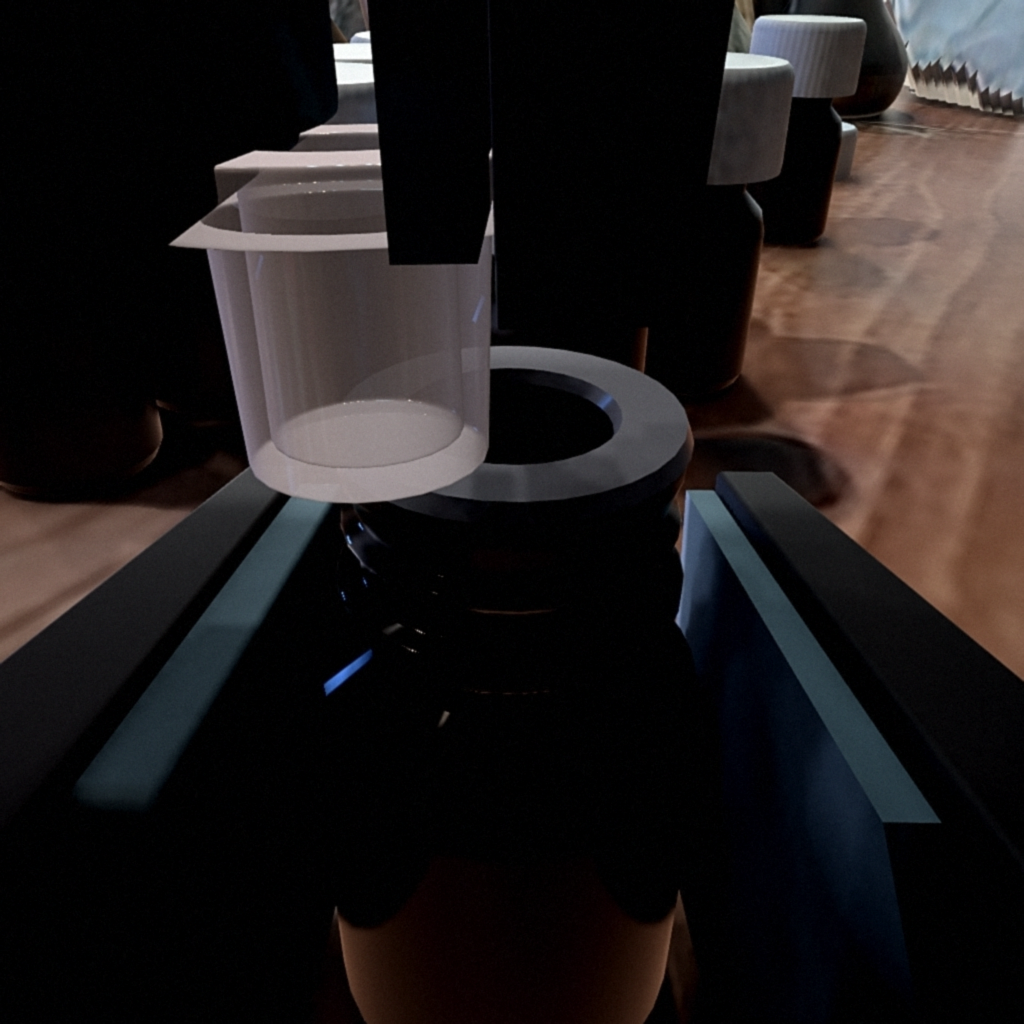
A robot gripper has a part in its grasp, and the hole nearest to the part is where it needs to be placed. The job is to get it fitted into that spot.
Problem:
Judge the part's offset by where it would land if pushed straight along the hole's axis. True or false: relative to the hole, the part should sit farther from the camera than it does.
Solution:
True

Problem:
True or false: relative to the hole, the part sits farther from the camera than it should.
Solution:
False

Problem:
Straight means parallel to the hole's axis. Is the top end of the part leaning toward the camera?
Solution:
No

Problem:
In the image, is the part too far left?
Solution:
Yes

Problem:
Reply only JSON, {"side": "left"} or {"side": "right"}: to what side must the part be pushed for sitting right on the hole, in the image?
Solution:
{"side": "right"}
